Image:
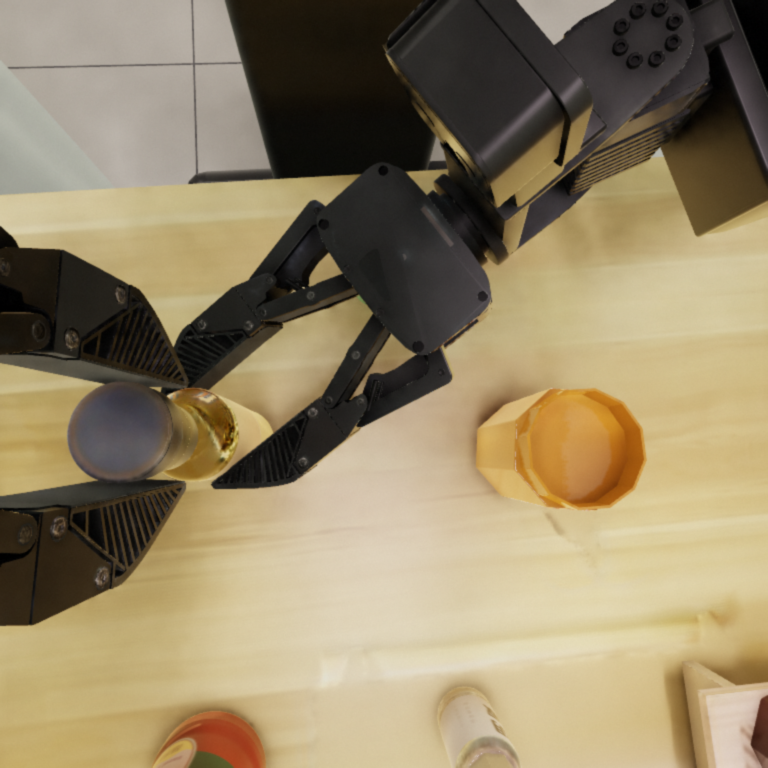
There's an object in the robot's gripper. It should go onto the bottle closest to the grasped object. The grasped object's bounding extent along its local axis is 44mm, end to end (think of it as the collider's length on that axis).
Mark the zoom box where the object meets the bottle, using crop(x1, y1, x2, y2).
crop(80, 350, 240, 510)
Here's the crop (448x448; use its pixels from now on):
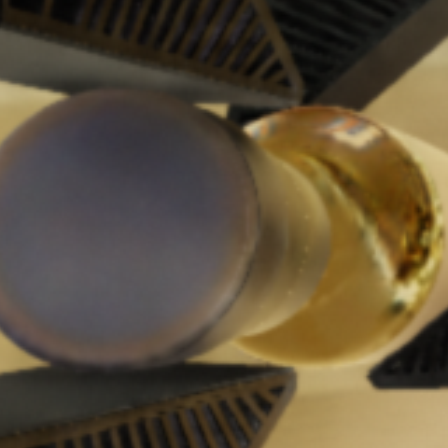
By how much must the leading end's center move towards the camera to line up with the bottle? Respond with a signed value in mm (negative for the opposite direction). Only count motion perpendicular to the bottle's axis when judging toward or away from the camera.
-2.0
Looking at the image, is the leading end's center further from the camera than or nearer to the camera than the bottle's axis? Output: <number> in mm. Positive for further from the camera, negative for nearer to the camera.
-2.0
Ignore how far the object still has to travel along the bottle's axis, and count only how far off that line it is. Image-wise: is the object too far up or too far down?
Too far down
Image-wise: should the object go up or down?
Up
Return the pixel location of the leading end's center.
(237, 243)
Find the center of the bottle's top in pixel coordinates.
(255, 228)
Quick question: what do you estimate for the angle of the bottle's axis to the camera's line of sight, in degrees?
18.4°
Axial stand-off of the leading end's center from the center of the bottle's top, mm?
12.5 mm
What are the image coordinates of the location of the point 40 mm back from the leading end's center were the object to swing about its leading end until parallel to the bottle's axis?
(120, 230)
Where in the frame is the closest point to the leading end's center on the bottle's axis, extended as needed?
(226, 223)
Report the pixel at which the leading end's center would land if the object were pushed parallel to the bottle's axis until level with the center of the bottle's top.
(265, 246)
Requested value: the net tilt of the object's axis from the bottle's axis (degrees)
1.4°
